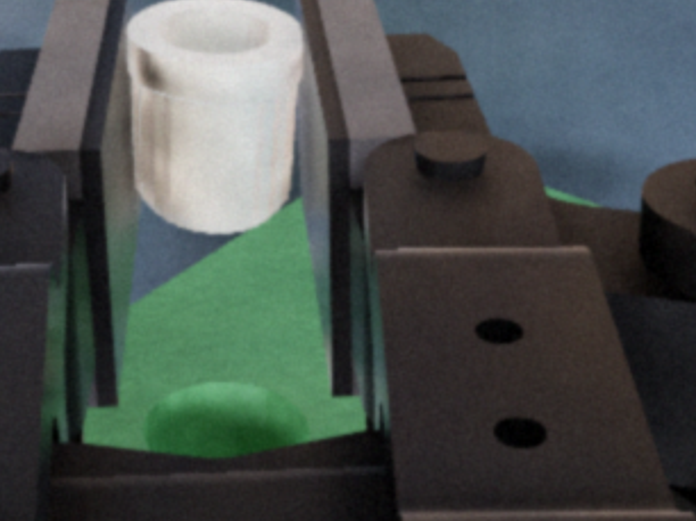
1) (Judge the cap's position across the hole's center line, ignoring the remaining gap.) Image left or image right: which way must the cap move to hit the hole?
Image right

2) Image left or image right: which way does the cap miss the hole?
Image left

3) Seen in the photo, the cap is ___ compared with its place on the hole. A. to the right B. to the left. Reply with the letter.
B

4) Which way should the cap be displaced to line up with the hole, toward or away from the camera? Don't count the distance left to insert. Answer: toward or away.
toward
